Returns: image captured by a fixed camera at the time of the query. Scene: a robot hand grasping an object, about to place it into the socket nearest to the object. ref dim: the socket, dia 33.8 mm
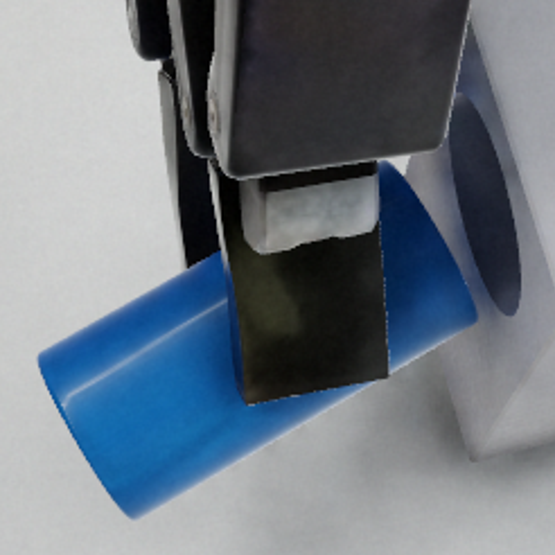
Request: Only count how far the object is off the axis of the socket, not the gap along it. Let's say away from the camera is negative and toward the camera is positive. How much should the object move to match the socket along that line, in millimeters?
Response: +14.1 mm
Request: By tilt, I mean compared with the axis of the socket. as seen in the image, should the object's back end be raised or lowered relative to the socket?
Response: it should be raised.
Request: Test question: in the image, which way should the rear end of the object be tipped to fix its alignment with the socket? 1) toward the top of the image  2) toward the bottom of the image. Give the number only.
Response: 1
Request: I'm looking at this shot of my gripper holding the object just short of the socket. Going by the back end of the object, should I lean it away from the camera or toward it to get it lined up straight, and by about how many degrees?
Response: Toward the camera, 4°
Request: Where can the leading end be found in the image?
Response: [431, 239]
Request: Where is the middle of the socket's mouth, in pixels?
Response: [483, 205]
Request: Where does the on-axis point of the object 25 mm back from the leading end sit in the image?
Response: [289, 321]
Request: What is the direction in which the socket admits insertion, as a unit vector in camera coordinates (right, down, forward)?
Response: [0.94, -0.23, 0.24]
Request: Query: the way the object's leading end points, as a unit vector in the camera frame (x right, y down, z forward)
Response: [0.86, -0.49, 0.16]
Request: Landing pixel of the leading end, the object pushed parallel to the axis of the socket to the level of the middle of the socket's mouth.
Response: [468, 231]
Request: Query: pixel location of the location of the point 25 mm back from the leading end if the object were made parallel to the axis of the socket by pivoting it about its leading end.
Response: [273, 277]
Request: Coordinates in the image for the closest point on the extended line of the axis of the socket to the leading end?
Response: [444, 214]
